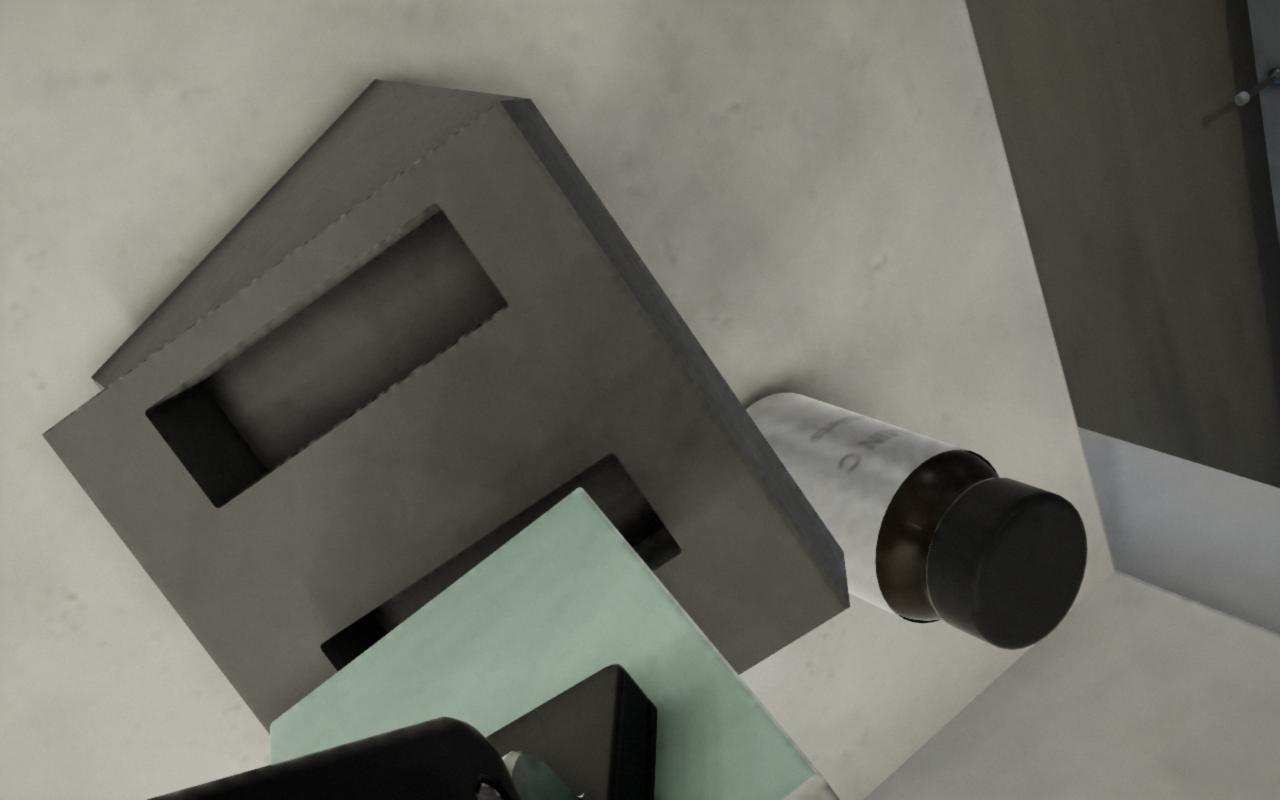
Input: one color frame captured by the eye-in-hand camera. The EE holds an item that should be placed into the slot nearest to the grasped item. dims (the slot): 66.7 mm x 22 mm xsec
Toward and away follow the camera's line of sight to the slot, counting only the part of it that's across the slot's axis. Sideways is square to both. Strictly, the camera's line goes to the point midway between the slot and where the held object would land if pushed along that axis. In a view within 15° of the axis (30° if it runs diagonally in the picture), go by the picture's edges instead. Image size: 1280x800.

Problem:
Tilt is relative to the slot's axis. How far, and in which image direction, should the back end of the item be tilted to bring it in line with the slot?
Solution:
15° to the left
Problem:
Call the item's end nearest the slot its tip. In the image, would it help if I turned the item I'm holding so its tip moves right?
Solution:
Yes
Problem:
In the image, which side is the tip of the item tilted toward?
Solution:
Left
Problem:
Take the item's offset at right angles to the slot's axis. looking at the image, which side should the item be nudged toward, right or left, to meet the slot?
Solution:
right
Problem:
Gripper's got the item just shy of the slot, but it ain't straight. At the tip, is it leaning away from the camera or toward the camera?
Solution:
Away
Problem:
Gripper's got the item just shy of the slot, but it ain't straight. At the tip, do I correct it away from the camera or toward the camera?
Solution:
Toward
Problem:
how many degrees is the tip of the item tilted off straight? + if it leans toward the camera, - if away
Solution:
-11°
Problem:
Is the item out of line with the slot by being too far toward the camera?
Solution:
No
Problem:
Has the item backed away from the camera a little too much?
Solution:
Yes
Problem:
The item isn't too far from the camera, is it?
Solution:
Yes, it is.
